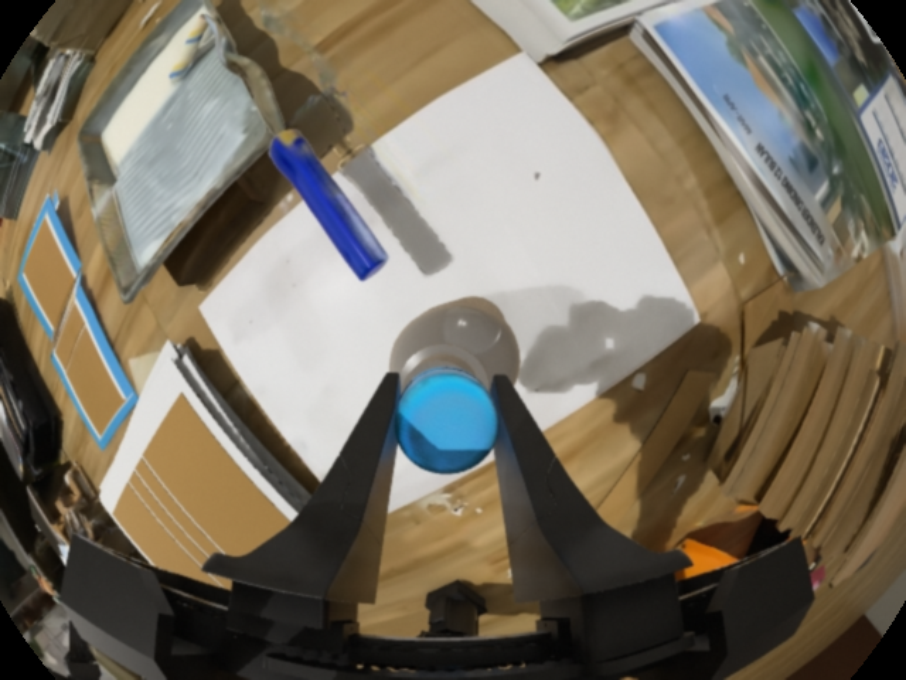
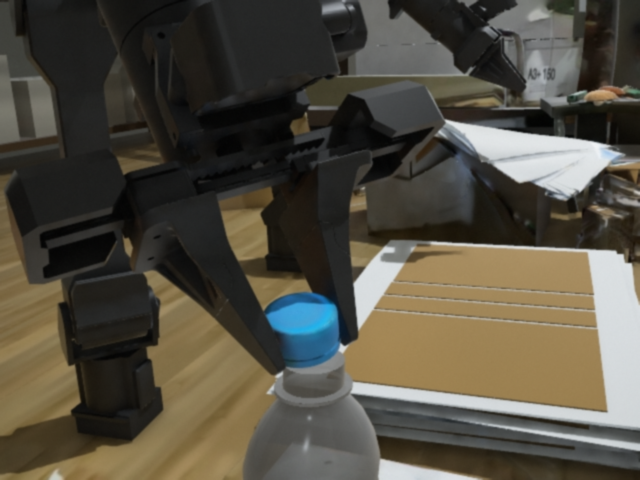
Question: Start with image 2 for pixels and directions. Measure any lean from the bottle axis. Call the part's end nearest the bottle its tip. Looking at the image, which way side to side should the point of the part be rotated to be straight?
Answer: Left

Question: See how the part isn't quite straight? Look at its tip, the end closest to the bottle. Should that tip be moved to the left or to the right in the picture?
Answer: Left

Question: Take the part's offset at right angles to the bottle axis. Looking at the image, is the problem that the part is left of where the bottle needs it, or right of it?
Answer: It's left of it.

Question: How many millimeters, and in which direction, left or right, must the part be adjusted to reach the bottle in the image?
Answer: 4.5 mm, right

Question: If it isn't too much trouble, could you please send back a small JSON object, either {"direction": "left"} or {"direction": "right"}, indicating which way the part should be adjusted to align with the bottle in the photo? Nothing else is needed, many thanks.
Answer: {"direction": "right"}

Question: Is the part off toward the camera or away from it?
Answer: away

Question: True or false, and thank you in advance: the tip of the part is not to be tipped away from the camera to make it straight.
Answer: True

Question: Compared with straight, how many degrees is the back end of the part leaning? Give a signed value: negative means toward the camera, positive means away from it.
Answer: -12.4°
